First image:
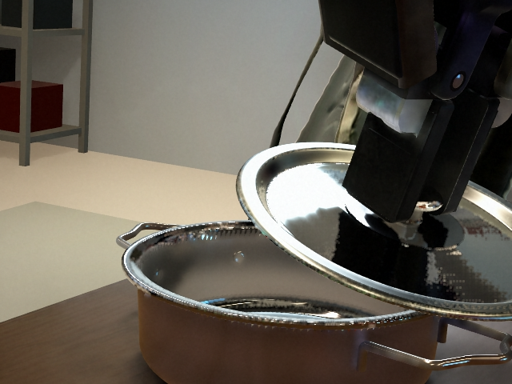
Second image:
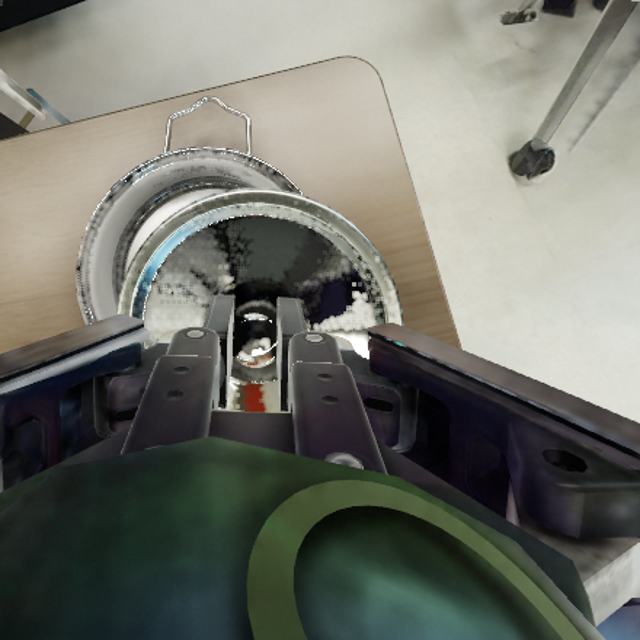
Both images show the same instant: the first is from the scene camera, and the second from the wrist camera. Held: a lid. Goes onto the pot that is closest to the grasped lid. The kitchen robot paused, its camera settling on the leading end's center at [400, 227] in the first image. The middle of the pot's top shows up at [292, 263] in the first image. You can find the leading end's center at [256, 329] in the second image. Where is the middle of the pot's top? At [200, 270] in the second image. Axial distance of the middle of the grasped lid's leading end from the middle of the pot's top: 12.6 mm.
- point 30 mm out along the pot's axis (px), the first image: [299, 163]
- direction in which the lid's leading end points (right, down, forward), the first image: [-0.24, 0.88, 0.42]
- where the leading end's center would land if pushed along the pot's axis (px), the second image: [258, 327]
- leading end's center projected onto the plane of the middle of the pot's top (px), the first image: [396, 269]
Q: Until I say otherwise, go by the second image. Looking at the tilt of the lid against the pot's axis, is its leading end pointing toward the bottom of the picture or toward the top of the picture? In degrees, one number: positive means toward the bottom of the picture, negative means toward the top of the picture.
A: -16
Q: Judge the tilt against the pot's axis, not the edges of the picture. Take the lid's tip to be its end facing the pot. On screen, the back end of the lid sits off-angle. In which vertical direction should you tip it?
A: Up
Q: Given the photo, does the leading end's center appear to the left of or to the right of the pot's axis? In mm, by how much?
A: 21.9 mm right
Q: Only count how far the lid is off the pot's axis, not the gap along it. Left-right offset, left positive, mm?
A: -21.9 mm
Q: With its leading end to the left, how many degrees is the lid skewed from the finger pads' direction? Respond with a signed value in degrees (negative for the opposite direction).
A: -3
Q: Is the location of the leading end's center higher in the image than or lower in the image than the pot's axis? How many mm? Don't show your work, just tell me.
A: 21.3 mm lower
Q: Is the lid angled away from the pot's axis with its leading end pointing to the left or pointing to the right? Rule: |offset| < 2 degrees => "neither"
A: neither
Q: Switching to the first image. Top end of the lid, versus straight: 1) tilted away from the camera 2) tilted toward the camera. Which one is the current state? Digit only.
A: 2
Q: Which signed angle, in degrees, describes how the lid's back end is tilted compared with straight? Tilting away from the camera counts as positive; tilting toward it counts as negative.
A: -11°
